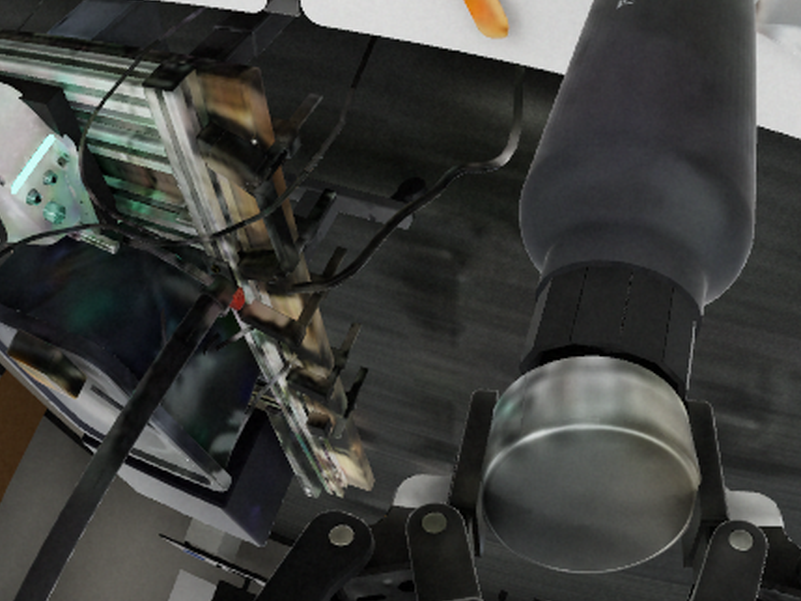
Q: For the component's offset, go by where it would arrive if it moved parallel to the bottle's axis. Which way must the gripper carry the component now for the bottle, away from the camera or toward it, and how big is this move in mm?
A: Toward the camera, 2.2 mm.
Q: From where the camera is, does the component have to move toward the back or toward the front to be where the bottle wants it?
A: front
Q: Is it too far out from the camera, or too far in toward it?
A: Too far out from the camera, 2.2 mm.
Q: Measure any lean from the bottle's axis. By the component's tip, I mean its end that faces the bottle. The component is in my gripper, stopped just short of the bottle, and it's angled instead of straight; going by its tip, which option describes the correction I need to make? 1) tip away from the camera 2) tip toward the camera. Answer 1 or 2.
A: 2
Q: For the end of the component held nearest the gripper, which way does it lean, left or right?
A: right
